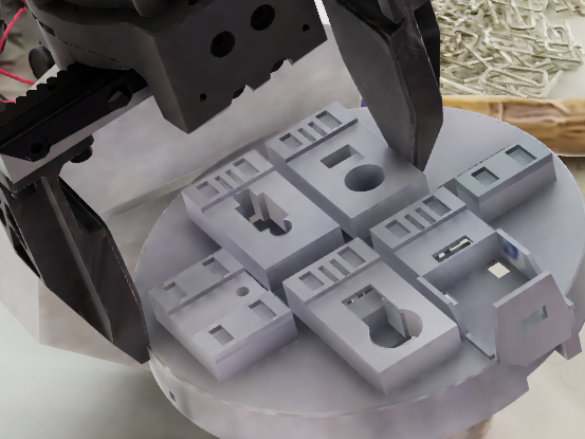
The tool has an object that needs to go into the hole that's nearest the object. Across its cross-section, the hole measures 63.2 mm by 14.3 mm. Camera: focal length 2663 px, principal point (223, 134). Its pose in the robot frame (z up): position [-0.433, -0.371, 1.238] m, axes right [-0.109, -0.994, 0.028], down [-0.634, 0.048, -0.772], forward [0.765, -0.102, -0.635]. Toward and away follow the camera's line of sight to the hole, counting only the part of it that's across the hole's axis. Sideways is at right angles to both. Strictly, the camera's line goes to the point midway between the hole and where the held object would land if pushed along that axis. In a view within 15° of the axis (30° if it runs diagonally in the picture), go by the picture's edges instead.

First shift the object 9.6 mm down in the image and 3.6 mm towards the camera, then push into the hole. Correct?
Not yet. Tilt the object's tail end 10° away from the camera, pivoting on its leading end. Twist it 11° clockwise, as seen from its tail end. Then make that move, and guide it straight in.
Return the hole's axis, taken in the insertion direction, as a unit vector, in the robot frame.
[0.87, 0.48, 0.00]
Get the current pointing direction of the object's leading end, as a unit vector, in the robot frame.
[0.90, 0.41, -0.15]
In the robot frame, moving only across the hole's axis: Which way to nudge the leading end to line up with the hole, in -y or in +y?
+y
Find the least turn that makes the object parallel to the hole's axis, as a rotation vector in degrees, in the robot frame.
[4, -7, 4]
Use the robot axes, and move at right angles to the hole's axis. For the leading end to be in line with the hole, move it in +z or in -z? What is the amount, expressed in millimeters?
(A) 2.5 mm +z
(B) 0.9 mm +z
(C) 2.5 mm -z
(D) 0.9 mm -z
C
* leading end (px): (242, 168)
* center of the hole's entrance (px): (205, 187)
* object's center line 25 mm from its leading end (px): (297, 215)
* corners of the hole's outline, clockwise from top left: (96, 212), (311, 119), (308, 164), (96, 257)
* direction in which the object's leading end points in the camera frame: [-0.51, -0.44, 0.74]
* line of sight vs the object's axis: 43°
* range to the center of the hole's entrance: 64.8 cm
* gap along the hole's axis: 1.4 mm
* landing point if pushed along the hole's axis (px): (239, 165)
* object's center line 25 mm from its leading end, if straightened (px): (303, 224)
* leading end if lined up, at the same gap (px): (208, 190)
